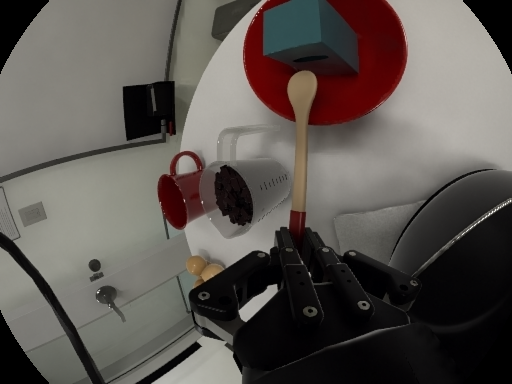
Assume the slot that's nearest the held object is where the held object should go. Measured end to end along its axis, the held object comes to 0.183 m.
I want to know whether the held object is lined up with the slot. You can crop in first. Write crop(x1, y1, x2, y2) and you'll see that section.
crop(220, 50, 400, 230)
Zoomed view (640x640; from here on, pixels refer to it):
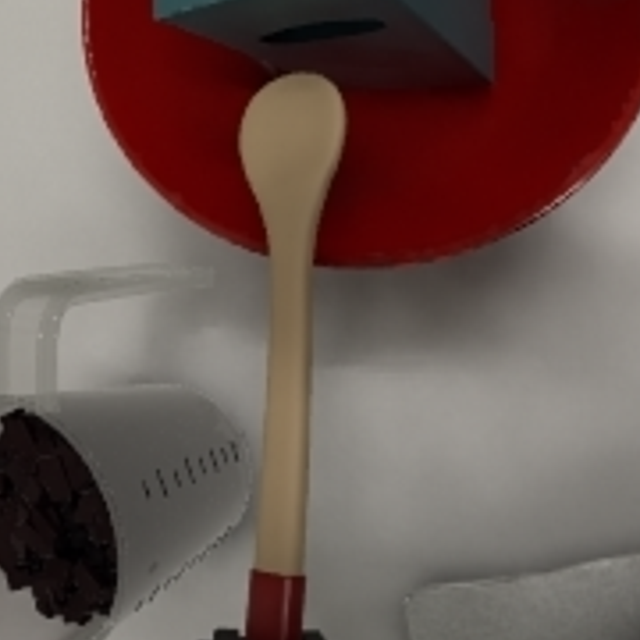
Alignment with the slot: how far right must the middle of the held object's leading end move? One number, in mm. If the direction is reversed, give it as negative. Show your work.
Leading end at (289, 77), slot at (319, 31)
Gap along the axis ≈ 11.0 mm
Pushed straight in, it lands at (289, 37)
Its miss has a component of 30.6 px left
Scale that way ≈ 4.15 px/mm
Offset = 30.6 / 4.15 = 7.4 mm
Answer: 7.4
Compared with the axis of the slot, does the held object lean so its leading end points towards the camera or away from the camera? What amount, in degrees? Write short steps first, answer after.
If it were straight, the held object would be seen about 74° from end-on
It's seen about 61° from end-on
Its tail end leans 74 - 61 = 13° towards the camera, so its leading end points away from the camera
Answer: Away, 13°
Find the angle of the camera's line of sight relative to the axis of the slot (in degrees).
70°
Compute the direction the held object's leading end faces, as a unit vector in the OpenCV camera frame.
[0.04, -0.99, -0.12]
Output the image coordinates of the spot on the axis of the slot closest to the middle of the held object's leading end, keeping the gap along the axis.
(320, 73)
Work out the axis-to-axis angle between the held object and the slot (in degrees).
13°
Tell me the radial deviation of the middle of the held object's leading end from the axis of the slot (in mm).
9.2 mm
